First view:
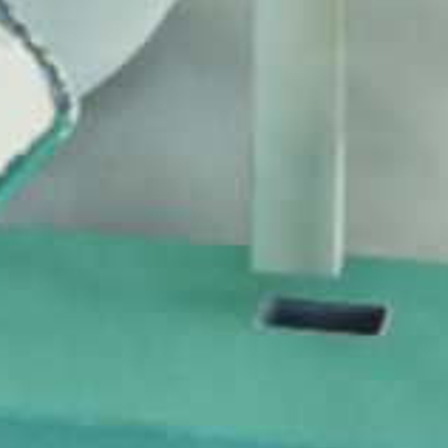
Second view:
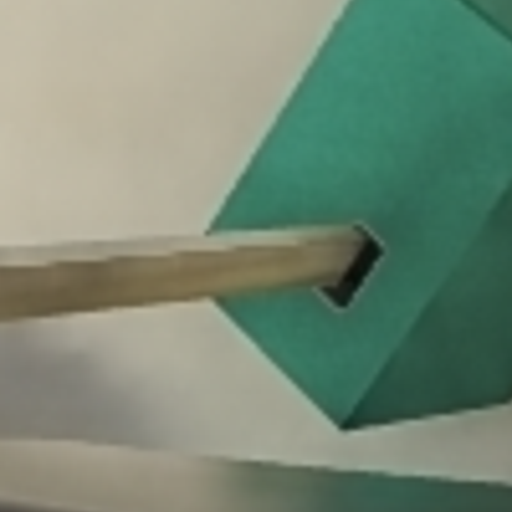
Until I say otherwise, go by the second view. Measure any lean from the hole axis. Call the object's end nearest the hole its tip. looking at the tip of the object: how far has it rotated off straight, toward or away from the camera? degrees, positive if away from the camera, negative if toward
+3.4°
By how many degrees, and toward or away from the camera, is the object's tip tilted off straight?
3.4 degrees, away from the camera.
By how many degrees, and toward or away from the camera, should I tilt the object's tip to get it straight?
3.4 degrees, toward the camera.
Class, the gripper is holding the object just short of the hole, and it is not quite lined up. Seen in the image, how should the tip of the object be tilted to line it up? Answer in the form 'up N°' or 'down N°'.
down 2.3°
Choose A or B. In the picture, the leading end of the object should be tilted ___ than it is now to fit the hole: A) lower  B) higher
A
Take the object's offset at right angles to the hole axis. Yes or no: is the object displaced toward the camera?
Yes
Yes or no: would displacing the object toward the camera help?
No
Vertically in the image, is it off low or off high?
High
